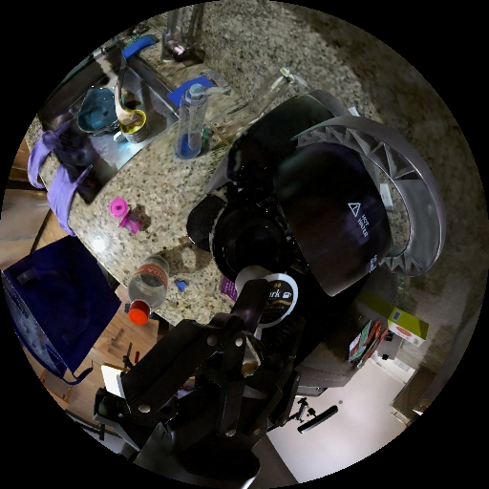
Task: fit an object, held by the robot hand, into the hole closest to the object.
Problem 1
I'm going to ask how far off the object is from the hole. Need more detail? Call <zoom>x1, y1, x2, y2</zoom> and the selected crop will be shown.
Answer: <zoom>170, 180, 340, 350</zoom>
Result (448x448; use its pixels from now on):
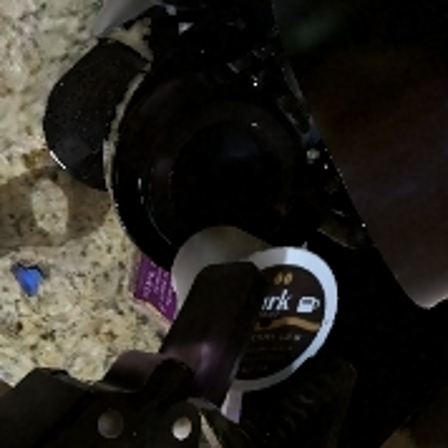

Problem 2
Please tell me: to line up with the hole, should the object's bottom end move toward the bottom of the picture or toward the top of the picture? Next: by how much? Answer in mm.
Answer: 33 mm up

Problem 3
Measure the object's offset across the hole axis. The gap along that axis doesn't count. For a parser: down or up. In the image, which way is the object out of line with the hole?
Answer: down

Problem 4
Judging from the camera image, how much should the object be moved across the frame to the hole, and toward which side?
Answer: 7 mm toward the right
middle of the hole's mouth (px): [229, 182]
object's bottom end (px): [216, 269]
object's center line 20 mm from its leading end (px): [237, 292]
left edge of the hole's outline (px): [169, 187]
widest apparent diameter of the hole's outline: 123 px
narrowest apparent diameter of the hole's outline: 108 px
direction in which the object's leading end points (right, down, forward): [-0.34, -0.22, 0.91]
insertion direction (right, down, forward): [-0.35, -0.19, 0.92]
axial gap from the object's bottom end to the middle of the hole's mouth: 4 mm
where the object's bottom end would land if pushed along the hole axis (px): [212, 265]
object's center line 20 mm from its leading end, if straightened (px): [238, 291]
